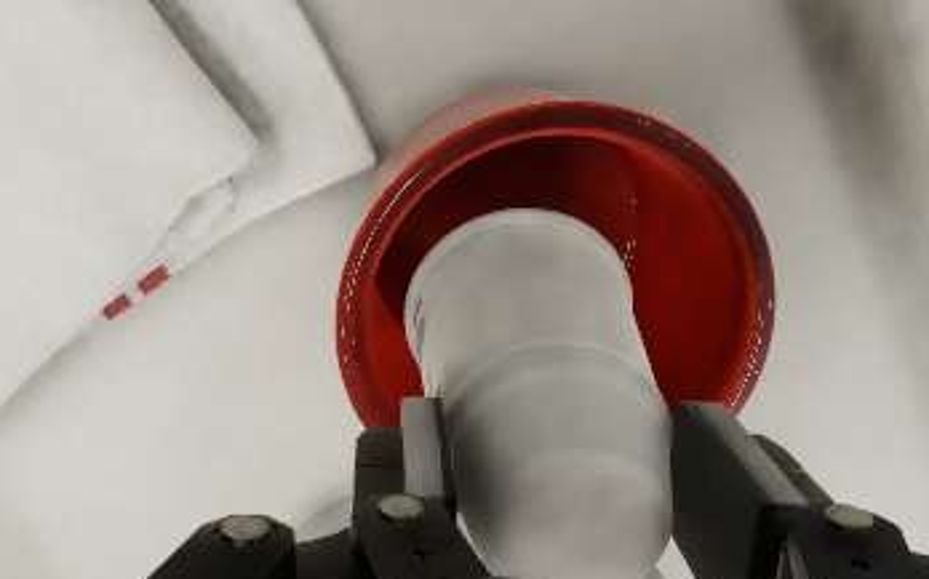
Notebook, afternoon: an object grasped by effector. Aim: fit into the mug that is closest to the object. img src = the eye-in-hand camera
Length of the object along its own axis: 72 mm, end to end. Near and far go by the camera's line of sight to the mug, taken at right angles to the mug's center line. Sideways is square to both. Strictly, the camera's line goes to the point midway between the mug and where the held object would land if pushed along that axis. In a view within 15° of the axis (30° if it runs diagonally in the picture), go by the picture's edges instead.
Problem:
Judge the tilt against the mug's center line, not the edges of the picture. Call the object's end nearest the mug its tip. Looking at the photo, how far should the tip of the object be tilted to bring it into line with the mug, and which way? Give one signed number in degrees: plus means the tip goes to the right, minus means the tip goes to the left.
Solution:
-5°
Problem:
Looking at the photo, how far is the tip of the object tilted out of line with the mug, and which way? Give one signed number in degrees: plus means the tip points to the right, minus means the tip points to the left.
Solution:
5°
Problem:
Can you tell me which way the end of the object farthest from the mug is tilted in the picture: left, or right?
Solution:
Left
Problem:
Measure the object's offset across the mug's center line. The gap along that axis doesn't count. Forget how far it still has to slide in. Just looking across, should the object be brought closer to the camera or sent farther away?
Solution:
farther away
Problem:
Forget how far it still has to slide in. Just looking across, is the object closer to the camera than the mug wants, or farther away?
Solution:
closer
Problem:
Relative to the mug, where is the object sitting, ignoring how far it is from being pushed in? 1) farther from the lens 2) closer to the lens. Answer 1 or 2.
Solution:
2
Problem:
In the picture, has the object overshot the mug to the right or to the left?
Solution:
It has overshot to the left.
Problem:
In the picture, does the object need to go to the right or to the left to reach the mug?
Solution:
It needs to go to the right.
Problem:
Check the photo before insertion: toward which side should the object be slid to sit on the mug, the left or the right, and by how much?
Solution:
The right, 5 mm
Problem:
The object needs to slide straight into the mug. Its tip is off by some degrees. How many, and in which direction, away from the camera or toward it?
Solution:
7 degrees, toward the camera.
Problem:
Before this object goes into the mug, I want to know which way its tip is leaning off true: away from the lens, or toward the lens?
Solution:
Toward the lens
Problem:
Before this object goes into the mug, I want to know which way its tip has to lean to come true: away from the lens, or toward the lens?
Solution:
Away from the lens
